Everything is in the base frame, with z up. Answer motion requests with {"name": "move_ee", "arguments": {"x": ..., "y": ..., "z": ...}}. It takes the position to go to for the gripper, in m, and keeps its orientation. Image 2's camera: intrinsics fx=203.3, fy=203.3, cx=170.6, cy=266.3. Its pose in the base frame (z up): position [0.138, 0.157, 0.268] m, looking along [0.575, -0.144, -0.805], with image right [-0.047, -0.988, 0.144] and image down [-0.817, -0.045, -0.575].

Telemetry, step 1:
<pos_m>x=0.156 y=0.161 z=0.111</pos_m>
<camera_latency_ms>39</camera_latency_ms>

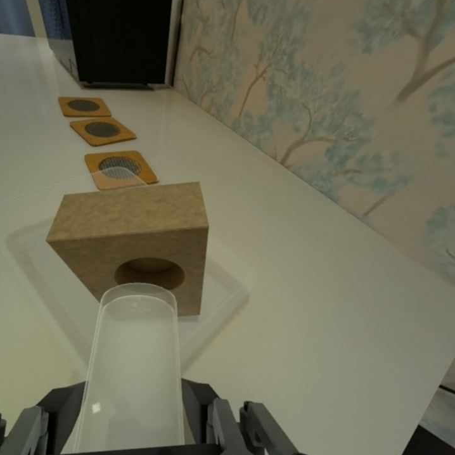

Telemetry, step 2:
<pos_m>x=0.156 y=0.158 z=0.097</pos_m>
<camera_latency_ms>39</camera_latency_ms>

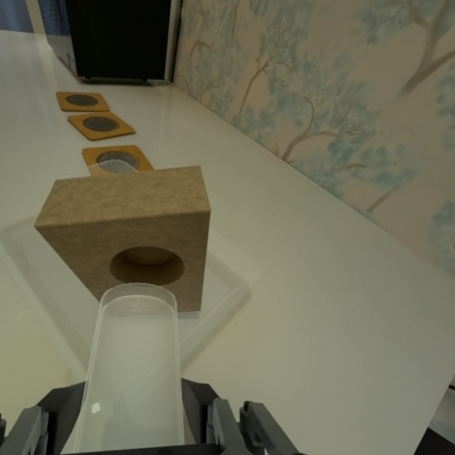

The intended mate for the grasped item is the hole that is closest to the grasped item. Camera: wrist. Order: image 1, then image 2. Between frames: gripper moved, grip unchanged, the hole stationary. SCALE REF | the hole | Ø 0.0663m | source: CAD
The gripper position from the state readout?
x=0.156 y=0.158 z=0.097

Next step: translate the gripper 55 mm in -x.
{"name": "move_ee", "arguments": {"x": 0.101, "y": 0.158, "z": 0.097}}

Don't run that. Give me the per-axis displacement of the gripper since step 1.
x=0.000 y=-0.003 z=-0.014
